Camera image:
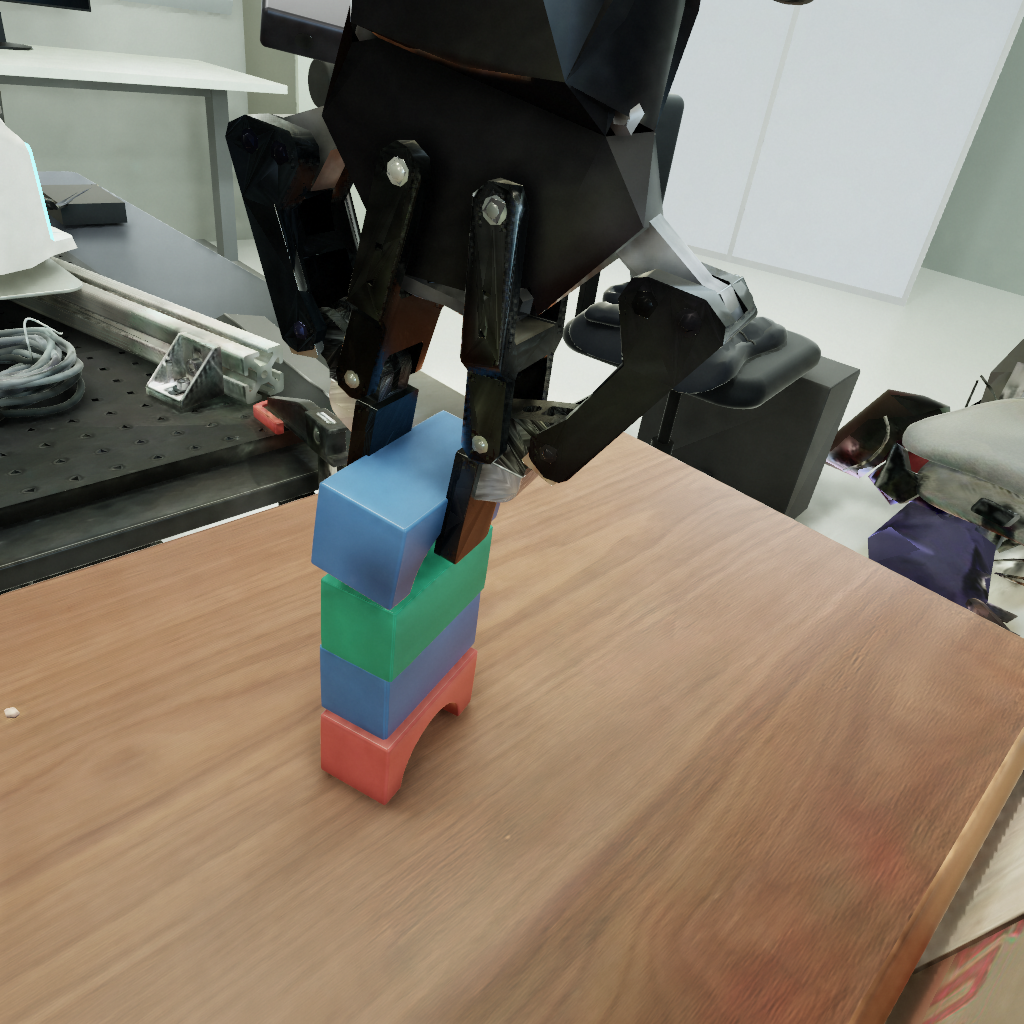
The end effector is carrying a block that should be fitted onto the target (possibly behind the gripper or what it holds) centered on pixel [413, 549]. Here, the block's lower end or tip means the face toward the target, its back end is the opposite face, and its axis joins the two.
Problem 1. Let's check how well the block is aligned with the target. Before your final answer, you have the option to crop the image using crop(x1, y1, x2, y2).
crop(220, 350, 570, 700)
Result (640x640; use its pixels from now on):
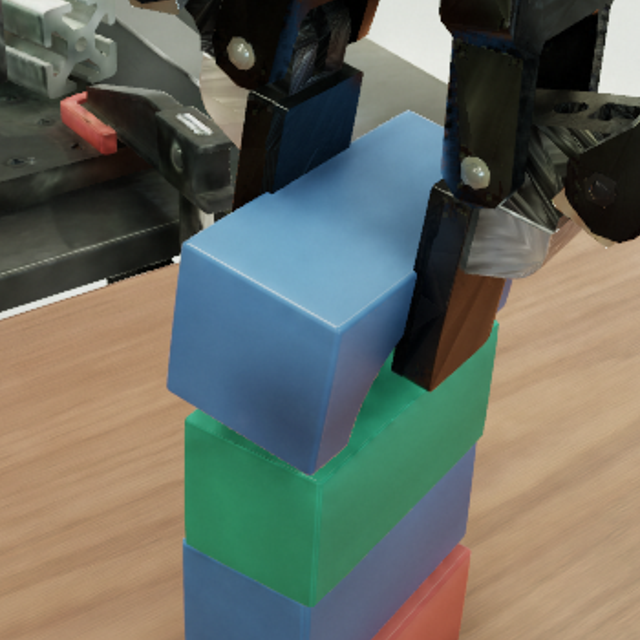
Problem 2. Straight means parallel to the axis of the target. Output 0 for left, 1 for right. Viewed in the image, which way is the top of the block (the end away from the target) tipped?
1
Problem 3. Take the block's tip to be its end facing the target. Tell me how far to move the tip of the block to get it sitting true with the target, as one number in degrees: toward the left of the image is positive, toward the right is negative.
-6°
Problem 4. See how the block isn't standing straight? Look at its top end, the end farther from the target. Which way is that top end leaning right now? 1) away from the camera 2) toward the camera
2
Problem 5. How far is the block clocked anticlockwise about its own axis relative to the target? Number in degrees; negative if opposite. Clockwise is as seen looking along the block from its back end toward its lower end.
-1
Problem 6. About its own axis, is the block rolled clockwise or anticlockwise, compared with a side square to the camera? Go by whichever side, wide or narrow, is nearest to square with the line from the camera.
Clockwise
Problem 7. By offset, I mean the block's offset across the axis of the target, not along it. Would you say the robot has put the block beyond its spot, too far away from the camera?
No
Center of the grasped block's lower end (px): [348, 345]
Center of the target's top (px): [353, 365]
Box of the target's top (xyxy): [178, 269, 503, 485]
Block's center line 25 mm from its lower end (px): [371, 227]
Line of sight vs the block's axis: 51°
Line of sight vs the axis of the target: 54°
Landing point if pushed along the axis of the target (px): [345, 387]
